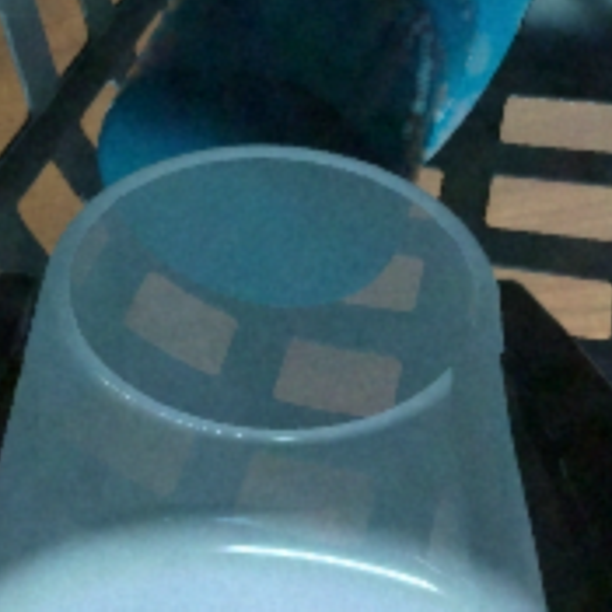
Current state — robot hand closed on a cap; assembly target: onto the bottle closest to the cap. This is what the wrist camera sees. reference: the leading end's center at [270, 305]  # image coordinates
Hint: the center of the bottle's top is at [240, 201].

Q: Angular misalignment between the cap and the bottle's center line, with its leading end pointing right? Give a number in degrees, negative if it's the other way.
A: -14

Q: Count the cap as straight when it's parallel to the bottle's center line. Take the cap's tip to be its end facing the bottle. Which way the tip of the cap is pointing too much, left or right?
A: It points too much to the left.
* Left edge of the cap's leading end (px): [49, 255]
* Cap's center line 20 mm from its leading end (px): [257, 578]
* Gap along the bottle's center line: 9 mm
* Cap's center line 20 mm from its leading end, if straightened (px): [176, 560]
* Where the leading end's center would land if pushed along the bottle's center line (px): [303, 217]
